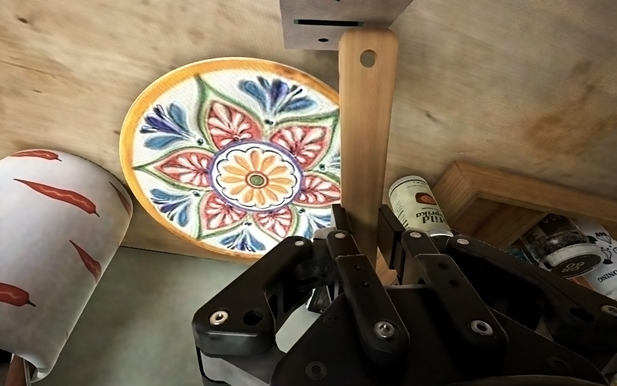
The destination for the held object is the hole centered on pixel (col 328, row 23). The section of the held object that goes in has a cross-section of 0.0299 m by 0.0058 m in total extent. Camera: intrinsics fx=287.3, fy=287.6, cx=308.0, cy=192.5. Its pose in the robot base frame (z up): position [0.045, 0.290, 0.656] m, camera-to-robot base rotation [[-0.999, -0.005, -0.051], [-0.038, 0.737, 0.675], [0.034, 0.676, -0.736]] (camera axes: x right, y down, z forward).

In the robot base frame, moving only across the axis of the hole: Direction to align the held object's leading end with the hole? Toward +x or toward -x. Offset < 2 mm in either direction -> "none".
+x
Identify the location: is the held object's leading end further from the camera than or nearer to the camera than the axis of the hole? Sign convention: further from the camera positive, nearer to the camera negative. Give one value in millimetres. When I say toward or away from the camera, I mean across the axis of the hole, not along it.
3
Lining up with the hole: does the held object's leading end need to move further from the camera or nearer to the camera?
nearer
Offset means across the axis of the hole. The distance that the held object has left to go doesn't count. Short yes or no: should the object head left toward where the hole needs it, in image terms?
Yes
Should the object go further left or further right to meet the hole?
left
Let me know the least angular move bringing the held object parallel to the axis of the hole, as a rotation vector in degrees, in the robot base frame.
[3, 0, 0]
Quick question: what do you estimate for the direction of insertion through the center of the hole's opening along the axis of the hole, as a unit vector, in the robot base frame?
[0.00, -0.86, -0.51]
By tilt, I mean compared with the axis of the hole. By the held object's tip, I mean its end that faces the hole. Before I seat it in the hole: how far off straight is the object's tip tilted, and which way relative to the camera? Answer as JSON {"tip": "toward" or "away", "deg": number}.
{"tip": "toward", "deg": 3}
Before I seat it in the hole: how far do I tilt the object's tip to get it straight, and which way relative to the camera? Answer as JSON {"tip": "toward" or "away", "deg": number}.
{"tip": "away", "deg": 3}
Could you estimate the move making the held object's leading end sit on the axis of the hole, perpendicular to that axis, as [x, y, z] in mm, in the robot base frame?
[20.4, 0.3, -0.7]
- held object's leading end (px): x=369, y=28
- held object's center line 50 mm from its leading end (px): x=362, y=130
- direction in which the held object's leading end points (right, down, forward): [0.01, -0.97, -0.25]
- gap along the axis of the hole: 2 mm
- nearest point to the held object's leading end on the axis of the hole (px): x=328, y=27
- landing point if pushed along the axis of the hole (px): x=369, y=24
